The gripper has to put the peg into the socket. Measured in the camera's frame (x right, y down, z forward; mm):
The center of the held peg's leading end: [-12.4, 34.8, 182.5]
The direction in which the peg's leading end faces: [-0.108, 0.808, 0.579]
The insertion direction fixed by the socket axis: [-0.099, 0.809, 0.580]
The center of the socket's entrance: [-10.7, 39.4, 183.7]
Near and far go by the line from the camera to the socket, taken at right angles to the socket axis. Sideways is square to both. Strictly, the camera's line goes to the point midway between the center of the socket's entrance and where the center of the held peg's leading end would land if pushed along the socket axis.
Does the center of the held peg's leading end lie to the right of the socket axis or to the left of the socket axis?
Left
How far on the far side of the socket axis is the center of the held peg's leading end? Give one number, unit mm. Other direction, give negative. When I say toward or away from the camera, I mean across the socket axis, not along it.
1.7
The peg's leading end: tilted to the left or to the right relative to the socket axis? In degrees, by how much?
1° left
